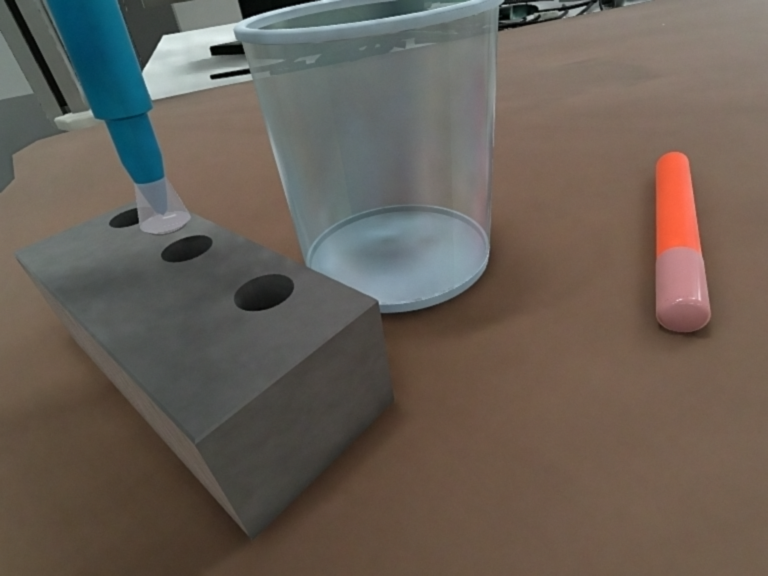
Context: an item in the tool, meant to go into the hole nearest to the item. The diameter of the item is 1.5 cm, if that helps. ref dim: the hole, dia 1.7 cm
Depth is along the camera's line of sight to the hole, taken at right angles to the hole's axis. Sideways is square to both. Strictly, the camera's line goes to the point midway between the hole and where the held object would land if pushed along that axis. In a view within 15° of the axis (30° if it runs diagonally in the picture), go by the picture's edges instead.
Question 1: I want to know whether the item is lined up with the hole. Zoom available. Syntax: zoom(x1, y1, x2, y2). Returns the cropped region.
zoom(0, 10, 310, 320)
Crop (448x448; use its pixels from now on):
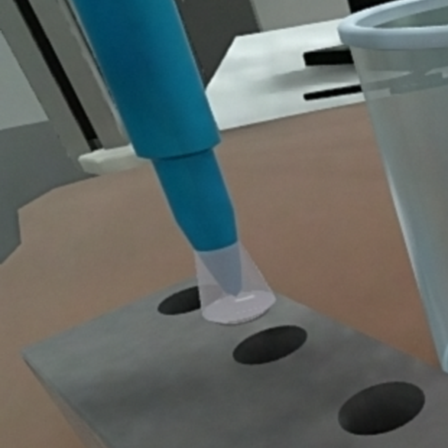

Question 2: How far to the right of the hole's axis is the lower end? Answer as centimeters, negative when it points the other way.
-0.28

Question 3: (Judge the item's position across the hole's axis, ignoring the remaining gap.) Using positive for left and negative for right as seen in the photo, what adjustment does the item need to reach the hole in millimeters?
-2.8 mm

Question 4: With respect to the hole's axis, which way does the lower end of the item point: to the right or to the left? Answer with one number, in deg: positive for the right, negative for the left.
-3

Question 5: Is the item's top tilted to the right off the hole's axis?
yes

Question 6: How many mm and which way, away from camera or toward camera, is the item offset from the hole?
4.0 mm toward the camera.

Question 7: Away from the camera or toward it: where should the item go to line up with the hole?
Away from it

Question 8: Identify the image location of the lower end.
(242, 314)

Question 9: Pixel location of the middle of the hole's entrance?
(270, 344)

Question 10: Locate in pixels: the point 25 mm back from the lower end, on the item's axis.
(199, 200)

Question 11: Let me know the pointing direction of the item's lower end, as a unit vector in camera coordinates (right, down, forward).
[0.08, 0.83, 0.56]

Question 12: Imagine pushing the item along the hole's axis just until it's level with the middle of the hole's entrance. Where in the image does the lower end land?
(261, 355)
